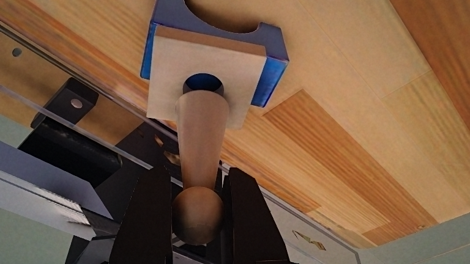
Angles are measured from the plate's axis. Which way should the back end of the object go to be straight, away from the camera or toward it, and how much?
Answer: Toward the camera, 7.5 degrees.

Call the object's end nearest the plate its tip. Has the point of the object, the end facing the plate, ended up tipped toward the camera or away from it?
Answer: Toward the camera

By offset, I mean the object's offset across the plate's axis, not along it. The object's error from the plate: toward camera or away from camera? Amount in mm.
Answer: Away from camera, 8.1 mm.

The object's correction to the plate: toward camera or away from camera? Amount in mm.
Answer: Toward camera, 8.1 mm.

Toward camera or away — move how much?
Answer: 8.1 mm toward the camera.
